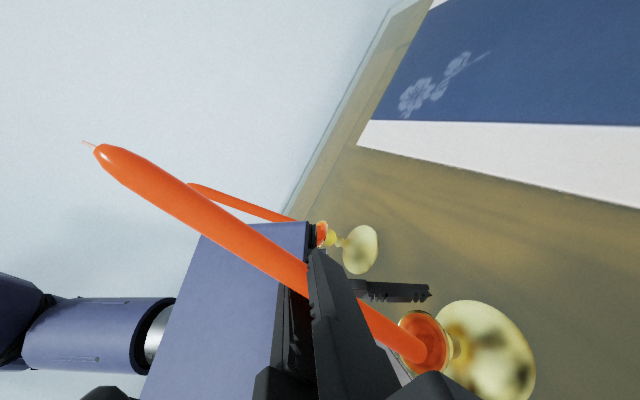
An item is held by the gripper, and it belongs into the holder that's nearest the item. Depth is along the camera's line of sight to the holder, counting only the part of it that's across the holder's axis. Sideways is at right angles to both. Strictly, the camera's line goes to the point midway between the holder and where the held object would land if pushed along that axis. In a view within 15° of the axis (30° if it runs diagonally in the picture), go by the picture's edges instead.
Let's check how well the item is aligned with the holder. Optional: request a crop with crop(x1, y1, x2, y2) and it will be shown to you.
crop(370, 260, 510, 400)
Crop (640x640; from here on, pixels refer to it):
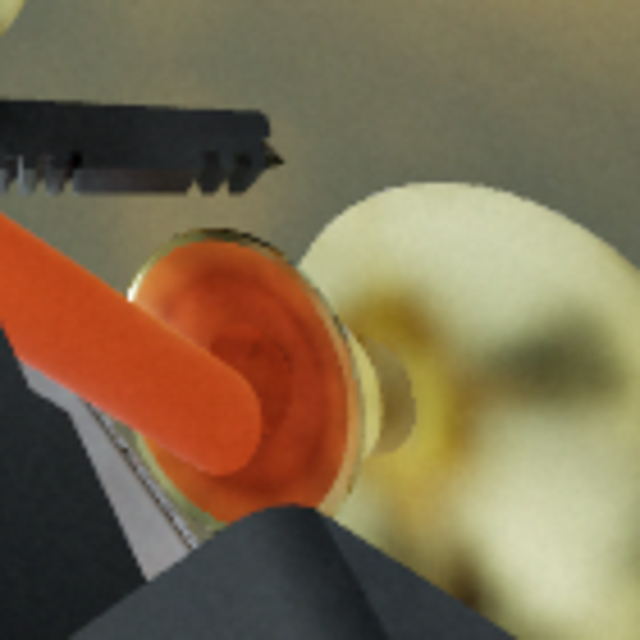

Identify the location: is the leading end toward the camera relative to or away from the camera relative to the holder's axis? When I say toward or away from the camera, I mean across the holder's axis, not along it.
toward

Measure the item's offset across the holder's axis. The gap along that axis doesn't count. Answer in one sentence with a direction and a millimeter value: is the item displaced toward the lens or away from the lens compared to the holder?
It is displaced 6 mm toward the lens.

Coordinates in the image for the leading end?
(219,420)

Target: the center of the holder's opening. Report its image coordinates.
(225,375)

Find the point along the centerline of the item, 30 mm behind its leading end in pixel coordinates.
(66,322)

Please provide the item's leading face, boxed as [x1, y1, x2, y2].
[175, 366, 266, 477]

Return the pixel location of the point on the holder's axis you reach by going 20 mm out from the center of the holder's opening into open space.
(126,363)

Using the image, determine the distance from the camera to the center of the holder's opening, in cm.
17.0 cm

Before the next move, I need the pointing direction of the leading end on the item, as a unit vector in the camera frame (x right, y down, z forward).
[0.71, 0.60, 0.36]

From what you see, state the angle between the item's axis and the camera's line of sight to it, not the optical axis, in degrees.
33°

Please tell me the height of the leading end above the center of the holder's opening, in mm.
11 mm

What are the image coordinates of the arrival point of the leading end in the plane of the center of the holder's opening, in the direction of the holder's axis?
(271,424)

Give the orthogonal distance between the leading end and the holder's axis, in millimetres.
7 mm
